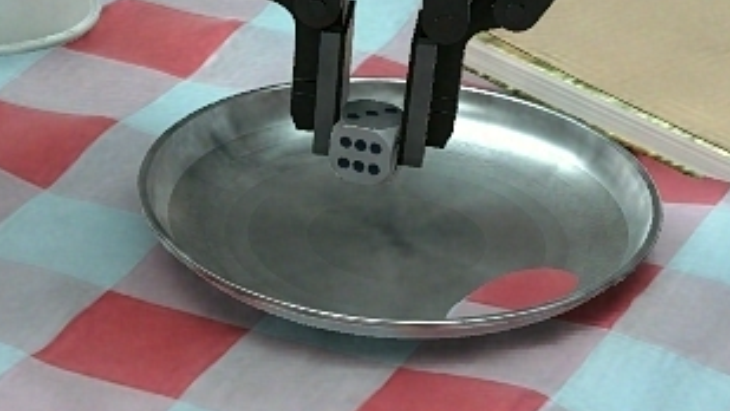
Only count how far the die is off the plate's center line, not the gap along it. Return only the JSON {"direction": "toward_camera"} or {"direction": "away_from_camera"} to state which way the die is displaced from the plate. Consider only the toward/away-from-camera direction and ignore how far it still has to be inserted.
{"direction": "away_from_camera"}
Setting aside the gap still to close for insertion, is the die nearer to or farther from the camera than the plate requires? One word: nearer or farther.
farther
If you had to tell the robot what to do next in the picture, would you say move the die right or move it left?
I'd say move it right.
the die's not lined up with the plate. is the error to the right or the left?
to the left
